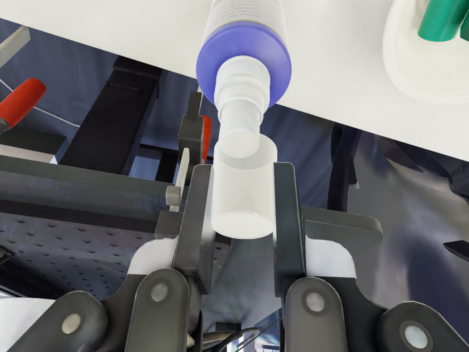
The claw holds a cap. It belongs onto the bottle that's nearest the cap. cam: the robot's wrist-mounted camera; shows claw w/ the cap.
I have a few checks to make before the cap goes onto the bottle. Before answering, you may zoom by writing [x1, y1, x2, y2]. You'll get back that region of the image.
[170, 110, 330, 270]
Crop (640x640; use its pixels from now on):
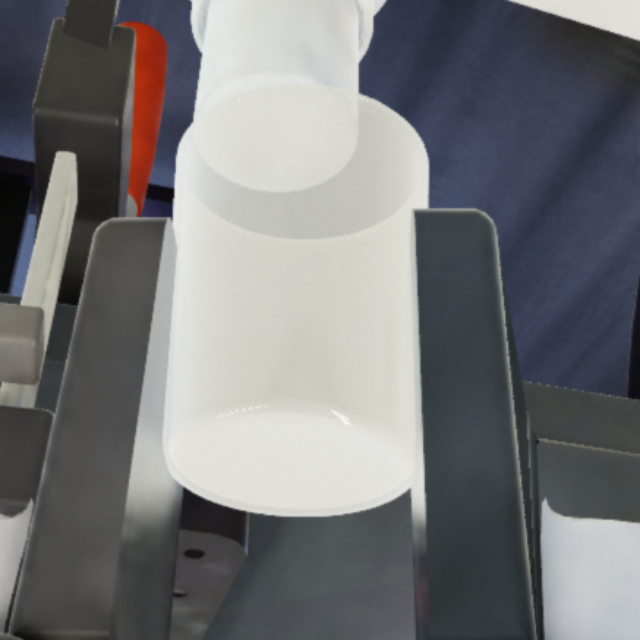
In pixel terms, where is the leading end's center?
(301, 170)
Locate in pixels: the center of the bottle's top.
(274, 139)
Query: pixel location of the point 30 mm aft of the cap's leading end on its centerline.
(291, 454)
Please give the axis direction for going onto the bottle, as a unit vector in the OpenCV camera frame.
[0.05, -0.78, 0.63]
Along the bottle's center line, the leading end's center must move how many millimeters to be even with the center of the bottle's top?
7.1 mm
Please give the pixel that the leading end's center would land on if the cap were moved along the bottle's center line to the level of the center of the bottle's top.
(303, 119)
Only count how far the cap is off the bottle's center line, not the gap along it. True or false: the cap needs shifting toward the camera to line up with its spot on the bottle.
False
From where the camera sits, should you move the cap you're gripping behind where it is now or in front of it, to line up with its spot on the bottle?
Behind
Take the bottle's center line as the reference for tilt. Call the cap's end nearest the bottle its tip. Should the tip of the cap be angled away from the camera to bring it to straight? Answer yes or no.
yes
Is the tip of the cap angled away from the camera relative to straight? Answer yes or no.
no
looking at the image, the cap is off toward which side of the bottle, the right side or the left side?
the right side
